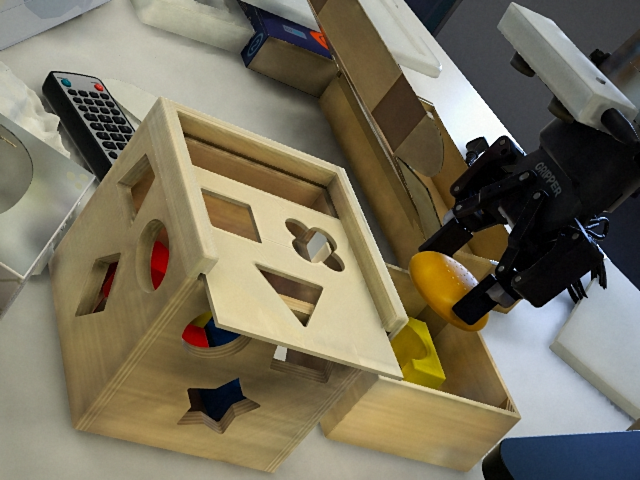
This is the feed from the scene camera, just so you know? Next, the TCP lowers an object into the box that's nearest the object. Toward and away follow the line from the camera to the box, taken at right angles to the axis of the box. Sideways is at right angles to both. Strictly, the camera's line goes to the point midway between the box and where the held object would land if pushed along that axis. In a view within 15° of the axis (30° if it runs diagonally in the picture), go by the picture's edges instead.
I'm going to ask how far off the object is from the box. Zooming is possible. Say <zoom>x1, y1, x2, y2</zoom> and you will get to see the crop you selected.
<zoom>270, 130, 610, 470</zoom>
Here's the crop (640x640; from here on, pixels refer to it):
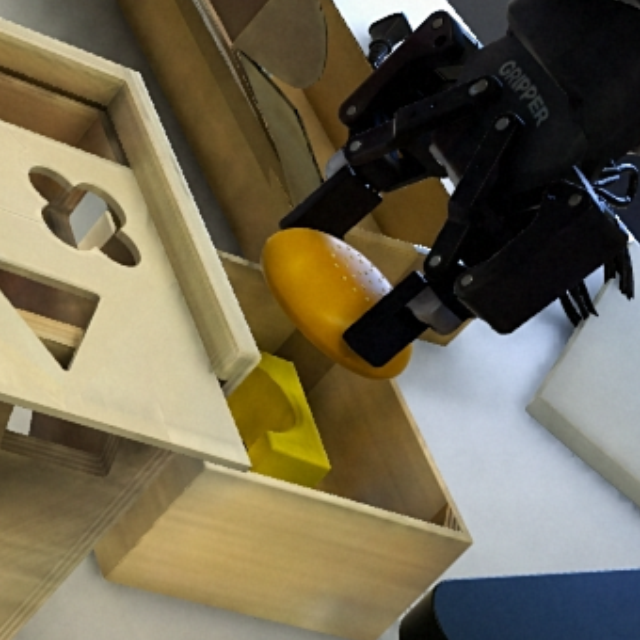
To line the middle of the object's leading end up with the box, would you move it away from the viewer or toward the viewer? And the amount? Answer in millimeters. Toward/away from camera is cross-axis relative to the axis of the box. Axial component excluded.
24.4 mm toward
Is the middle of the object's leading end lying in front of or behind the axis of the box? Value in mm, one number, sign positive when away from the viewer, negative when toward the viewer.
24.4
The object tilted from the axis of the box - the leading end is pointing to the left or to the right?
left
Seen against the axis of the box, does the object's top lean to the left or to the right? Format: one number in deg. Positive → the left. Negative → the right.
-3
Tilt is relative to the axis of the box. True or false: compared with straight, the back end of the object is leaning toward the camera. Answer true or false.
false
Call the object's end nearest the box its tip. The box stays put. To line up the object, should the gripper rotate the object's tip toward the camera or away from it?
Rotate the tip 3° away from the camera.
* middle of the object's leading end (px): (327,312)
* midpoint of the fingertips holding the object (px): (311,308)
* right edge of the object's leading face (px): (392,377)
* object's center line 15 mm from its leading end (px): (353,286)
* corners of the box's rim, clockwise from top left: (116,220), (352,301), (463,532), (211,461)
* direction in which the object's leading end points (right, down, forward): [-0.62, 0.67, 0.41]
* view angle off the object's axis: 68°
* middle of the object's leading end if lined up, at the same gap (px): (318,341)
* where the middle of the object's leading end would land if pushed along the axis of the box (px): (298,345)
